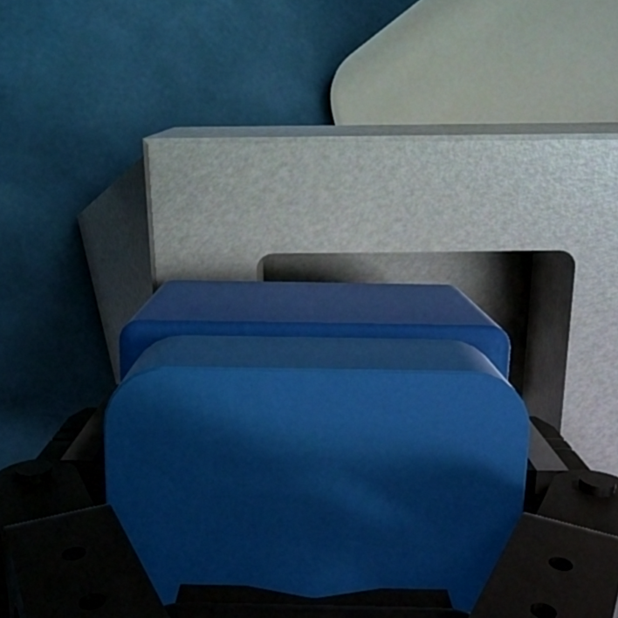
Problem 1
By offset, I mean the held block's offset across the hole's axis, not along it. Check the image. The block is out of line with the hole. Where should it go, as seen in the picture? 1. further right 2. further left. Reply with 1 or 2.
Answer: 1
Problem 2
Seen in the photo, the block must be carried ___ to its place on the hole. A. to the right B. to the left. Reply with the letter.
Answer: A
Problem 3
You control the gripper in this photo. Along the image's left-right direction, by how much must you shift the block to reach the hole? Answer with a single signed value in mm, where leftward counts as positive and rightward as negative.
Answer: -23.8 mm
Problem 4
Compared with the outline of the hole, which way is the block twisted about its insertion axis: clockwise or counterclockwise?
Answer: It's twisted clockwise.
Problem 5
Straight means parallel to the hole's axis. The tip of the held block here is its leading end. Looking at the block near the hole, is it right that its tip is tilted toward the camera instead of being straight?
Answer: No
